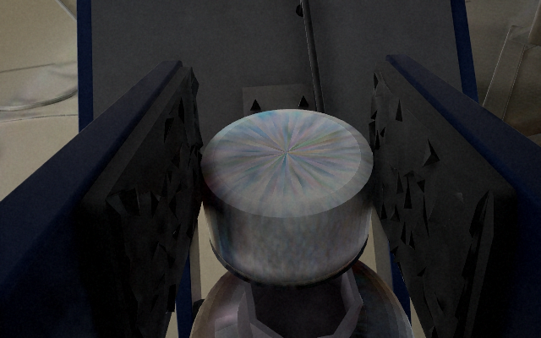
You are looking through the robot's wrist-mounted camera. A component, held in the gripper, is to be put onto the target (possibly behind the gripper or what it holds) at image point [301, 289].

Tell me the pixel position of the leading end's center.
[288, 224]
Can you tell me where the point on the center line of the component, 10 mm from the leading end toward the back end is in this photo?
[286, 187]
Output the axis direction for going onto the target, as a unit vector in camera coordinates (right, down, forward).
[0.04, 0.62, 0.78]
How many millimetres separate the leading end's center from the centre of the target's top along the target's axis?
18.1 mm
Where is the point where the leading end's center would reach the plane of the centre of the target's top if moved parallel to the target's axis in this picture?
[289, 265]
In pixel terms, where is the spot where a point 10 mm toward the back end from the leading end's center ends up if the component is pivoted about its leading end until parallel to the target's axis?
[287, 195]
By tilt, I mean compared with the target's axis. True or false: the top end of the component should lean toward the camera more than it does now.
True
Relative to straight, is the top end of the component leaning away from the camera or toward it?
It leans 11 degrees away from the camera.
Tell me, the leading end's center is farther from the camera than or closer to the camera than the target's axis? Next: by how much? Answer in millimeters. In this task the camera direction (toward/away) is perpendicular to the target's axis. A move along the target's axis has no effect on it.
5.9 mm farther
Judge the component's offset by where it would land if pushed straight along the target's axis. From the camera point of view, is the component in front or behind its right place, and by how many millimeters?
Behind, 5.9 mm
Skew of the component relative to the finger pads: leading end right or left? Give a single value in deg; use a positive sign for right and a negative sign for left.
1
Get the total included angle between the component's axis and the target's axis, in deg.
11
